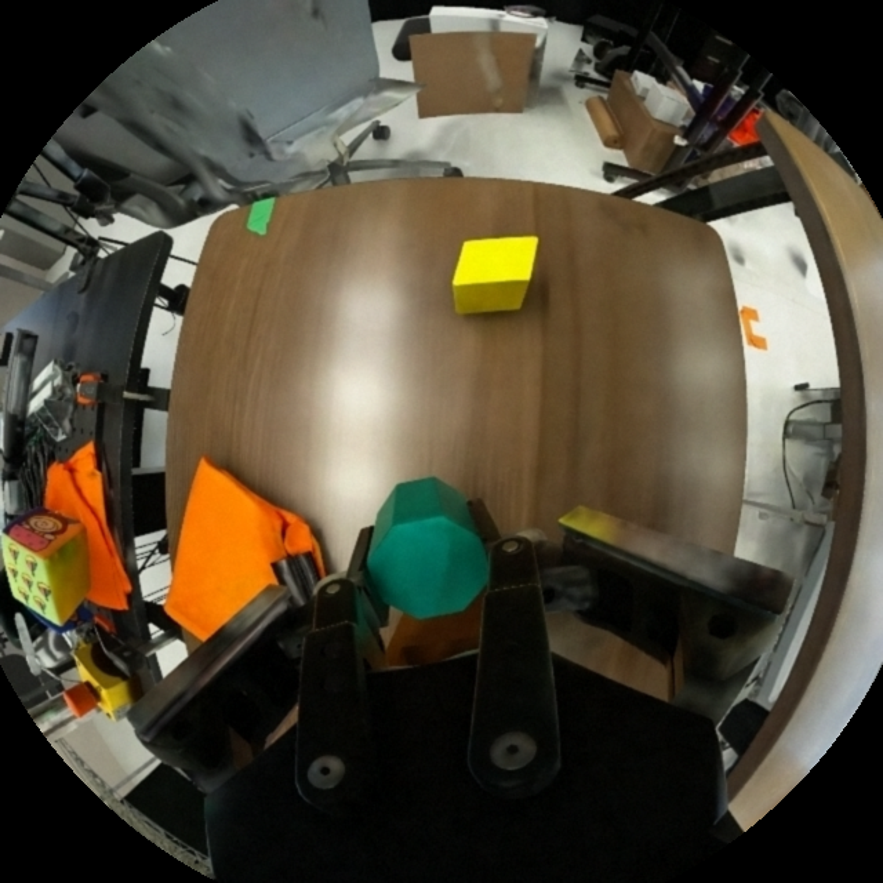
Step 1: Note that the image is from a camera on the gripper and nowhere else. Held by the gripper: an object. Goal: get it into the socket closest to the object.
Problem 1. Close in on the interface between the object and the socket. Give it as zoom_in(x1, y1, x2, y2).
zoom_in(300, 420, 660, 780)
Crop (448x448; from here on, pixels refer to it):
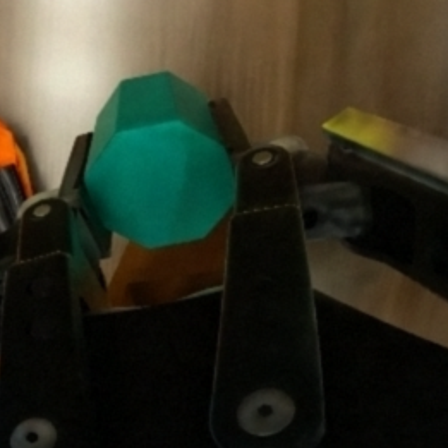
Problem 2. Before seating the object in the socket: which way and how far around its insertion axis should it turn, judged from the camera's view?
clockwise 8°
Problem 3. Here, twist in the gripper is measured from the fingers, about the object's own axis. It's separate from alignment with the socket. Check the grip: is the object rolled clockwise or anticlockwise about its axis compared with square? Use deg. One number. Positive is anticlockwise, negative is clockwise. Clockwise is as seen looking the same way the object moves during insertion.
+1
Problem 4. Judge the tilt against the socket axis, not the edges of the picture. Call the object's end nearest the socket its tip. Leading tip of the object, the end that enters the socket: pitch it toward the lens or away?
Toward the lens
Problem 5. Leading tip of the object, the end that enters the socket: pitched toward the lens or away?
Away
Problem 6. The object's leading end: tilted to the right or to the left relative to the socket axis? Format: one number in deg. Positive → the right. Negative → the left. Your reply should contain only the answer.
-1
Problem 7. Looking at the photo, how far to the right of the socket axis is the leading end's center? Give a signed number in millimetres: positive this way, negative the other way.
+9.7
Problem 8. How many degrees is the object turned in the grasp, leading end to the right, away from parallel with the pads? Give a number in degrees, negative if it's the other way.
-4
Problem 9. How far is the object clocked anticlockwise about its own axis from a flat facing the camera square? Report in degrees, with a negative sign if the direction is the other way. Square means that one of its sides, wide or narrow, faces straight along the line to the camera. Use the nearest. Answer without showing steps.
-4
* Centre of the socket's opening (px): [172, 309]
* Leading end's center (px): [171, 204]
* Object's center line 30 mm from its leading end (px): [150, 120]
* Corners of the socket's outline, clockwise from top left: [127, 283], [231, 267], [234, 340], [99, 354]
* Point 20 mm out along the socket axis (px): [157, 262]
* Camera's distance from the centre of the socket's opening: 15.5 cm
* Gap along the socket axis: 39.4 mm
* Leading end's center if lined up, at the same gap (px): [141, 211]
